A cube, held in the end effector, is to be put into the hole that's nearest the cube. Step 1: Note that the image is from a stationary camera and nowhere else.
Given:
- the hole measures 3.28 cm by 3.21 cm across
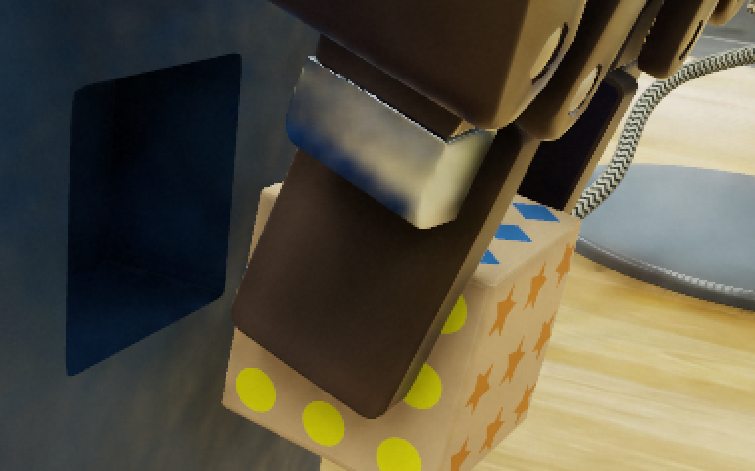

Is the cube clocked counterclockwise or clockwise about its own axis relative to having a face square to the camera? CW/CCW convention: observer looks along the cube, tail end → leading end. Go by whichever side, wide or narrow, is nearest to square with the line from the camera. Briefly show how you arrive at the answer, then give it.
Across its leading end, its midline runs from (278, 364) to (323, 158)
Square to the camera, that would run from (251, 371) to (348, 160)
So it's rolled about 27° counterclockwise
So: Counterclockwise
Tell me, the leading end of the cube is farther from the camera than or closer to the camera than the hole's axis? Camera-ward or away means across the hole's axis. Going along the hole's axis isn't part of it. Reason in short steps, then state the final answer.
Leading end at (300, 265), hole at (158, 205)
Gap along the axis ≈ 8.9 mm
Pushed straight in, it lands at (240, 248)
Its miss has a component of 89.6 px farther from the camera
Scale that way ≈ 4.09 px/mm
Offset = 89.6 / 4.09 = 21.9 mm
So: Farther
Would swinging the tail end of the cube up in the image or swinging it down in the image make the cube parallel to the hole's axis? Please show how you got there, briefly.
Leading end at (300, 265)
30 mm back along its center line: (507, 359)
If it were straight, that would be at (520, 325)
The difference has a component of 36.2 px down in the image
At about 8.38 px/mm, that's 36.2 / 8.38 = 4.3 mm
Its tail end leans asin(4.3 / 30) = 8° that way, so its leading end points up in the image
So: Up
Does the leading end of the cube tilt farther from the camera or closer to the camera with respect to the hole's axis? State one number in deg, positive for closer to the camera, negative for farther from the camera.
-1
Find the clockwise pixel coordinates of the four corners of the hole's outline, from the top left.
(71, 88), (243, 50), (224, 295), (62, 382)
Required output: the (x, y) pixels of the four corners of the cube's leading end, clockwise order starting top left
(254, 183), (381, 137), (336, 330), (211, 404)
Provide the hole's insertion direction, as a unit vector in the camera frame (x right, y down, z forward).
[-0.91, -0.24, 0.35]
